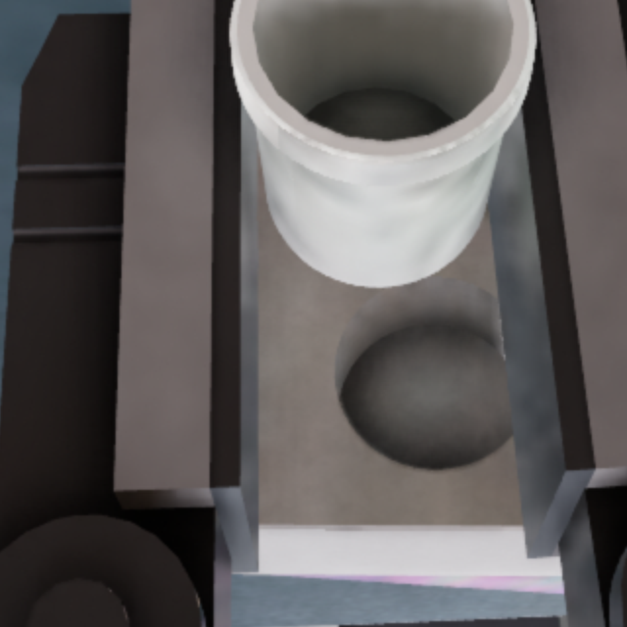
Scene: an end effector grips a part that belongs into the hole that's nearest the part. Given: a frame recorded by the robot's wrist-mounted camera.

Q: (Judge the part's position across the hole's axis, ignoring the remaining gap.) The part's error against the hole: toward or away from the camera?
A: Toward
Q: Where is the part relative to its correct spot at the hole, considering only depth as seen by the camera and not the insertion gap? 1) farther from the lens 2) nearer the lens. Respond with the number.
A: 2
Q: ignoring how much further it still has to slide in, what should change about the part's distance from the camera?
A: make it farther
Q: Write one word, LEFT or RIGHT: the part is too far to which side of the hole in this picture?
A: LEFT
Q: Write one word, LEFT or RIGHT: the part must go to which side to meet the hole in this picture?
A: RIGHT
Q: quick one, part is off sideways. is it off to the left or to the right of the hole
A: to the left
